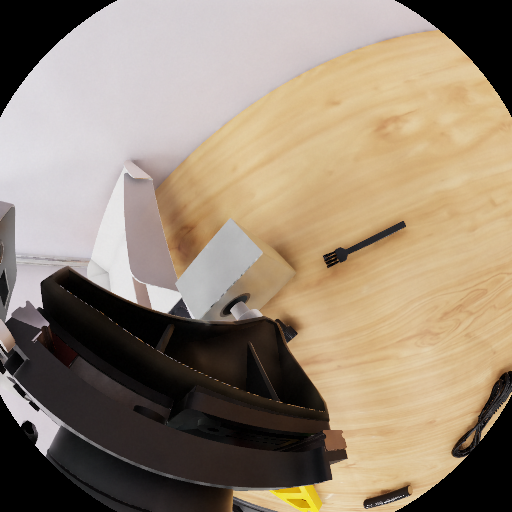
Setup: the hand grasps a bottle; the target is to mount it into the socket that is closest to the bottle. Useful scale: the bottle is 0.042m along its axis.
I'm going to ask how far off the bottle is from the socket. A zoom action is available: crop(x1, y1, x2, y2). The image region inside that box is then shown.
crop(200, 260, 300, 360)
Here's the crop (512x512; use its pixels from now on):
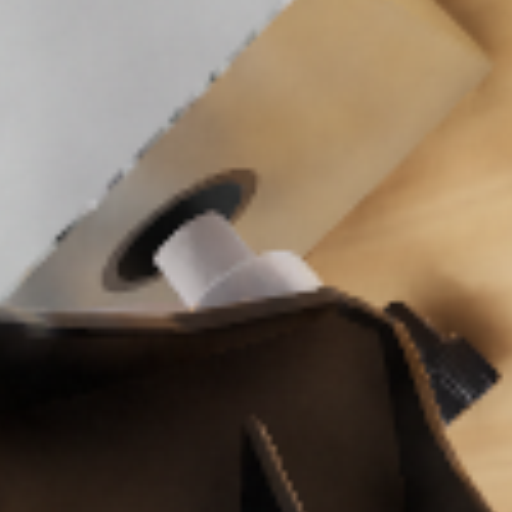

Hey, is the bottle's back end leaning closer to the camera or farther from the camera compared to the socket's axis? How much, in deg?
3° closer

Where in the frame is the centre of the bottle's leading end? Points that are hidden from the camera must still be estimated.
(189, 239)

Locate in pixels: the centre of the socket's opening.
(180, 232)

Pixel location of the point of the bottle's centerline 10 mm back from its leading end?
(231, 292)

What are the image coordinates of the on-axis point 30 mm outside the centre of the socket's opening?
(306, 395)

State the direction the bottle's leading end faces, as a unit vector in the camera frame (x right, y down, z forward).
[-0.61, -0.62, 0.49]

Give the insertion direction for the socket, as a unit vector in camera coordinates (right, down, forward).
[-0.60, -0.66, 0.45]

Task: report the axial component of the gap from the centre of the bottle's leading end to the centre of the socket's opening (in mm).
2.6

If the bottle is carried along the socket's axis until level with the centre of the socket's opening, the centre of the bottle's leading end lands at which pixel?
(179, 226)

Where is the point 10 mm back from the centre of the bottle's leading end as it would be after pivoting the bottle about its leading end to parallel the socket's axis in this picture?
(230, 293)

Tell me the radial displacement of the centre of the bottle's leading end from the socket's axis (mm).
2.7

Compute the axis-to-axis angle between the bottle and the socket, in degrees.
3
